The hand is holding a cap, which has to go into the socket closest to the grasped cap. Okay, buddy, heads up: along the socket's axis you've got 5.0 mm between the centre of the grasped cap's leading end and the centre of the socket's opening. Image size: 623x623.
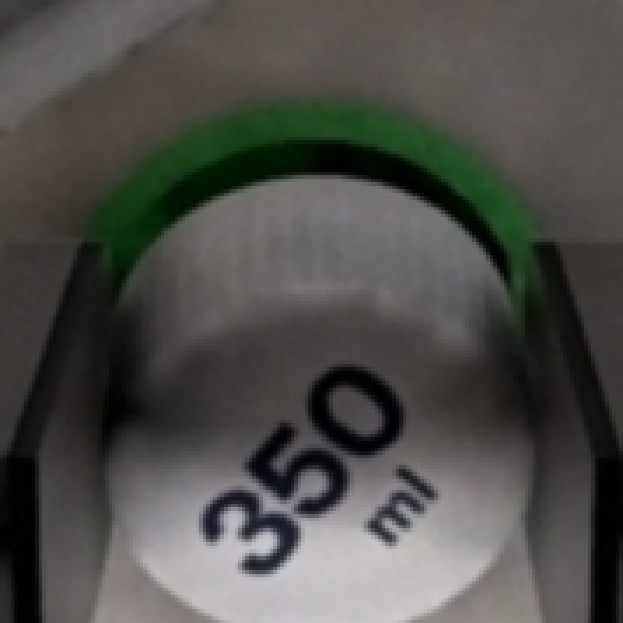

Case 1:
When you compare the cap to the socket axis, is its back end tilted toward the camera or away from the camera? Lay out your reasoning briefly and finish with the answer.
Leading end at [312, 349]
10 mm back along its center line: [319, 435]
If it were straight, that would be at [318, 411]
The difference has a component of 24.5 px away from the camera
At about 13.42 px/mm, that's 24.5 / 13.42 = 1.8 mm
Its back end leans asin(1.8 / 10) = 10° that way, so its leading end points toward the camera
Answer: away

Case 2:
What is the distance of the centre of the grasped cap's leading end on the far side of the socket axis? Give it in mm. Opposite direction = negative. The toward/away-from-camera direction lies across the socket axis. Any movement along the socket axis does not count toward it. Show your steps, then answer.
Leading end at [312, 349], socket at [309, 345]
Gap along the axis ≈ 5.0 mm
Pushed straight in, it lands at [309, 321]
Its miss has a component of 24.3 px toward the camera
Scale that way ≈ 12.38 px/mm
Offset = 24.3 / 12.38 = 2.0 mm
Answer: -2.0
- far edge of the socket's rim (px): [328, 541]
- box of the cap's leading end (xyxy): [108, 173, 514, 513]
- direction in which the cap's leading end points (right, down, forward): [-0.04, -0.41, 0.91]
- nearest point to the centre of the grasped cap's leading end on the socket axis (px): [312, 375]
